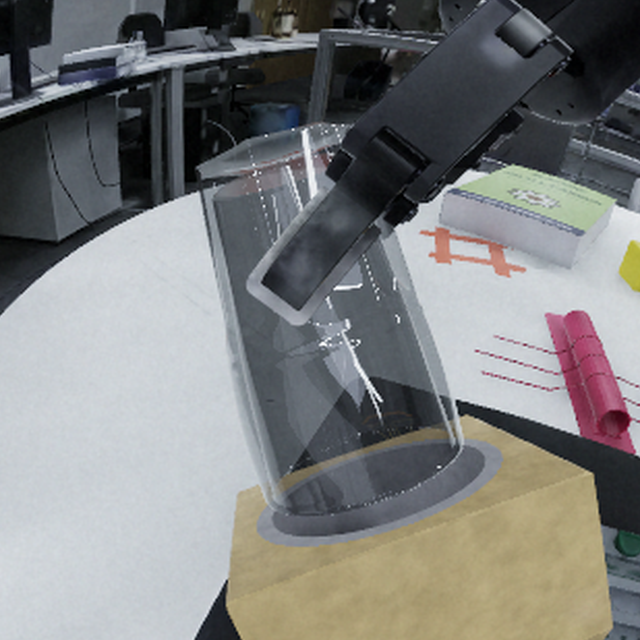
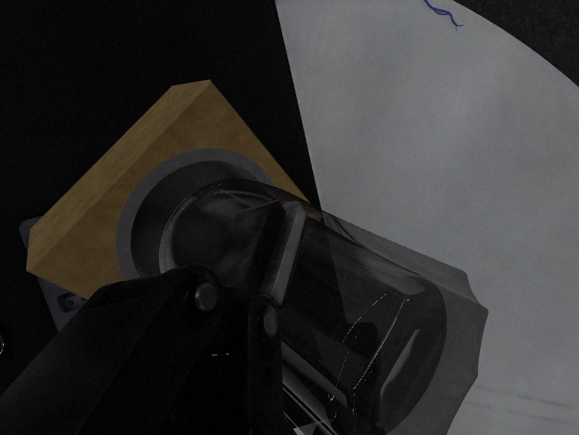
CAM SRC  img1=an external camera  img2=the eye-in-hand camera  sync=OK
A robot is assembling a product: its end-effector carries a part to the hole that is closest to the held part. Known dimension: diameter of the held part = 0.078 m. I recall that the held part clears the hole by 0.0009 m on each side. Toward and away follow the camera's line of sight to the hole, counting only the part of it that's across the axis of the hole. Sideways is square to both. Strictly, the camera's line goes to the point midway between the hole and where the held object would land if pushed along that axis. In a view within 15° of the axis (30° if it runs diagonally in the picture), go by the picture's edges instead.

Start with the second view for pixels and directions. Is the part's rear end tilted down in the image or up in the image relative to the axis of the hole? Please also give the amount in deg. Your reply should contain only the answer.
1° up

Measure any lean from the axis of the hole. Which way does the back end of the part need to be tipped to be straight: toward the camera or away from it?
The back end needs to be tipped away from the camera.

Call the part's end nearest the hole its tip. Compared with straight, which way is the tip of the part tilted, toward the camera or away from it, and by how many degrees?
Away from the camera, 4°

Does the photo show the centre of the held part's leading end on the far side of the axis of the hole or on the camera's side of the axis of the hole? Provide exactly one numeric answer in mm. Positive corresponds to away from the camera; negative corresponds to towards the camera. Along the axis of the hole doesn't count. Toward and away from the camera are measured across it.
12.8
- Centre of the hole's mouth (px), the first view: [376, 483]
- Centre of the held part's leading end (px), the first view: [363, 465]
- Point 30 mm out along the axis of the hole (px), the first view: [353, 404]
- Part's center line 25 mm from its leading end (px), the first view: [344, 404]
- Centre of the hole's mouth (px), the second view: [211, 235]
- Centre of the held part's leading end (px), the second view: [232, 248]
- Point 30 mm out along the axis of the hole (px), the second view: [237, 255]
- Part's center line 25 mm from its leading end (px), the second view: [253, 263]
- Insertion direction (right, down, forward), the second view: [-0.59, -0.26, 0.77]
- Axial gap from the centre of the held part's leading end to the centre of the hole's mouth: 4.3 mm
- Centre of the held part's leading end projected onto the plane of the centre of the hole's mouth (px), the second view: [229, 245]
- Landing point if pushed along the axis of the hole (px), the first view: [366, 476]
